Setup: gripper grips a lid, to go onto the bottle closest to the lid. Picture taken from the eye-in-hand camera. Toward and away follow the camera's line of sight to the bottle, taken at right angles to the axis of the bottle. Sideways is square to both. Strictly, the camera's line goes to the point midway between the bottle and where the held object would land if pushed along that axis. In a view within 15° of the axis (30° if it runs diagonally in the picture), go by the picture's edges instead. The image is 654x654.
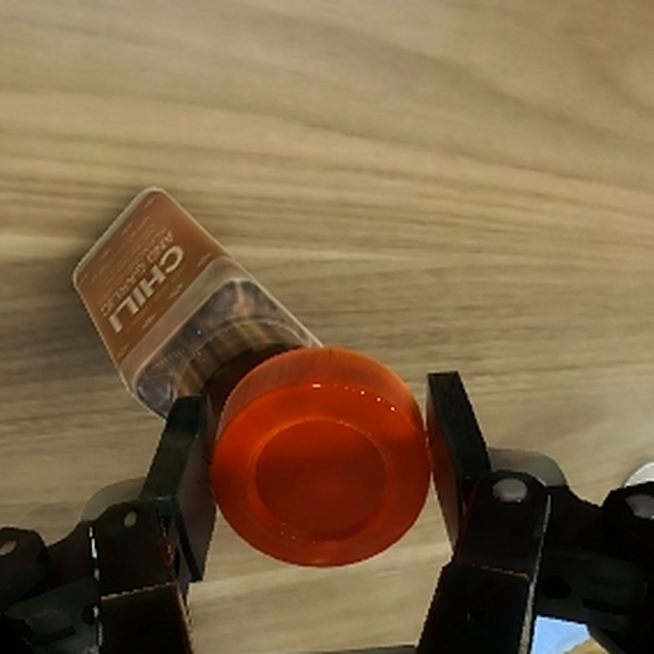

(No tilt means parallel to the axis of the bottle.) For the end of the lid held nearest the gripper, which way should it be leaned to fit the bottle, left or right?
right
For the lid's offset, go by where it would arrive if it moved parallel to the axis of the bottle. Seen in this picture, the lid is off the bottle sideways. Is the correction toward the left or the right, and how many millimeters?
Toward the left, 5.8 mm
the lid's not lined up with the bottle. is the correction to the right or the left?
to the left
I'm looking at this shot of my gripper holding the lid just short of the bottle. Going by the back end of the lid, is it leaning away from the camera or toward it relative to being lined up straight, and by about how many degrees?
Toward the camera, 18.9°
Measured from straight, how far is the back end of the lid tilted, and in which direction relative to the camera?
18.9°, toward the camera
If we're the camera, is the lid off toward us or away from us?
toward us
